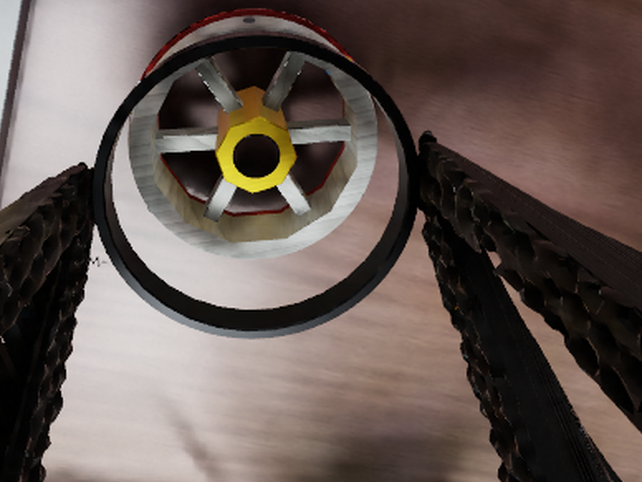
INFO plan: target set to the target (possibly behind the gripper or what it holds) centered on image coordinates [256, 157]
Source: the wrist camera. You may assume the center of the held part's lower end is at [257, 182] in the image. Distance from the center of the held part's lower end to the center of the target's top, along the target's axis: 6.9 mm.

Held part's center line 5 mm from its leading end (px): [258, 194]
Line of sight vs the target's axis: 27.9°
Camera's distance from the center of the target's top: 10.8 cm
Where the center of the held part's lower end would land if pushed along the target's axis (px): [255, 167]
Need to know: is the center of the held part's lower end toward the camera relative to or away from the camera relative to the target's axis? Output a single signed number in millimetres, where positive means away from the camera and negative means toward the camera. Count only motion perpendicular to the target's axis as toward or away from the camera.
2.6
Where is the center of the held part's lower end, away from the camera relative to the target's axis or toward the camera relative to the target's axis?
Away
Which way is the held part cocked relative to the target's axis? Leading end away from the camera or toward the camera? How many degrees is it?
Away, 0.6°
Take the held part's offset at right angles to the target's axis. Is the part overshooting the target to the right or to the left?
left
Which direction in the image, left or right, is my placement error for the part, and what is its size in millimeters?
Left, 0.7 mm
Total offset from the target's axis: 2.7 mm
